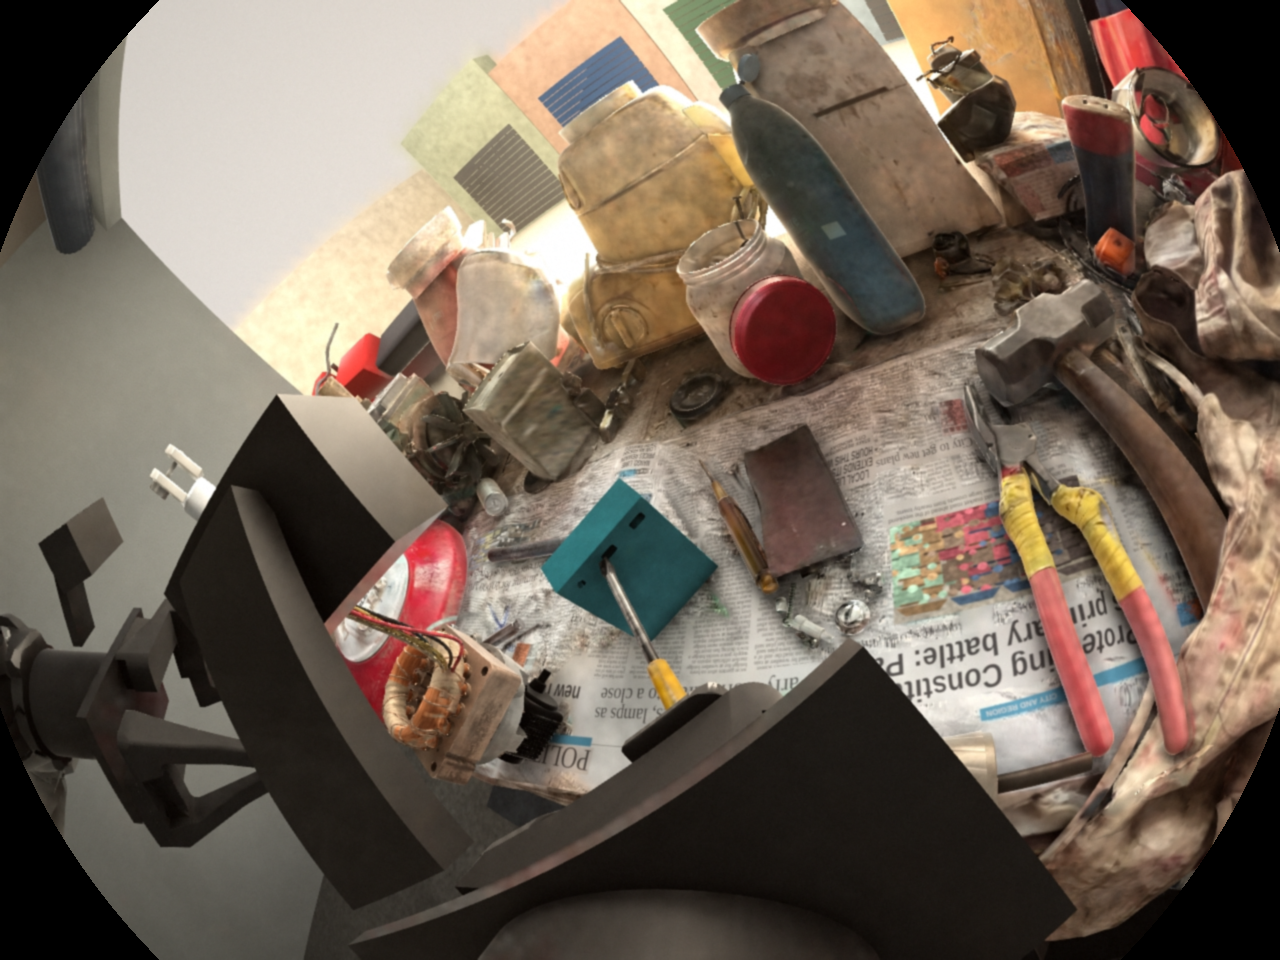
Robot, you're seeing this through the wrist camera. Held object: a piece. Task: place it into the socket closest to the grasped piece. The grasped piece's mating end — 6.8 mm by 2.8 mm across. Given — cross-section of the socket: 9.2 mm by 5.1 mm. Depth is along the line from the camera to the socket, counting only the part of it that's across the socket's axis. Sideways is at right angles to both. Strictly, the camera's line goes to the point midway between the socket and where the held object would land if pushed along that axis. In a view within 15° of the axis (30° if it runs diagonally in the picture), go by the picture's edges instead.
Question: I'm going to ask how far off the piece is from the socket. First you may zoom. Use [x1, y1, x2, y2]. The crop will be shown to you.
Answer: [560, 520, 660, 620]
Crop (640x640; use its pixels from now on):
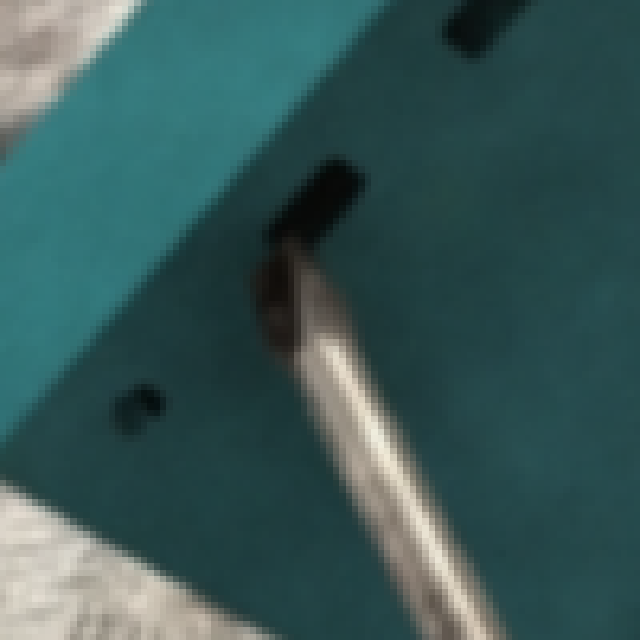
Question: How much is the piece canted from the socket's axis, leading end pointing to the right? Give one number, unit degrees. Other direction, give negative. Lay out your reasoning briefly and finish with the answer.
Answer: Leading end at (271, 256)
30 mm back along its center line: (404, 494)
If it were straight, that would be at (450, 464)
The difference has a component of 53.3 px to the left
At about 14.1 px/mm, that's 53.3 / 14.1 = 3.8 mm
Its rear end leans asin(3.8 / 30) = 7° that way, so its leading end points to the right
Answer: 7
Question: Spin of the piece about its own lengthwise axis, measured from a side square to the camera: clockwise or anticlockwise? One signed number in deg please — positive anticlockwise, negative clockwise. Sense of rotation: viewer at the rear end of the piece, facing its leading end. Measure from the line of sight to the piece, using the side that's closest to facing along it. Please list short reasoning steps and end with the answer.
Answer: Across its leading end, its midline runs from (248, 280) to (294, 231)
Square to the camera, that would run from (240, 273) to (302, 239)
So it's rolled about 23° anticlockwise
Answer: 23
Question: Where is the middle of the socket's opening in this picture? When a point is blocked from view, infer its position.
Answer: (314, 210)
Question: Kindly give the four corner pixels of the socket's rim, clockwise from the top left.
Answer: (332, 152), (372, 182), (296, 268), (255, 239)
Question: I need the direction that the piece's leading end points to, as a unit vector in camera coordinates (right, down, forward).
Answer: [-0.37, -0.43, 0.82]
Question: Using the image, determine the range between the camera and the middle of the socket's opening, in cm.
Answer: 23.8 cm
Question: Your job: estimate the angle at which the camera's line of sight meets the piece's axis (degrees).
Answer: 40
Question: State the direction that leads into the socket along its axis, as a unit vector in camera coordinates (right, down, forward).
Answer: [-0.48, -0.36, 0.80]
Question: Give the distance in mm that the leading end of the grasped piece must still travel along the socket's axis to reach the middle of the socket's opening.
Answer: 1.9 mm
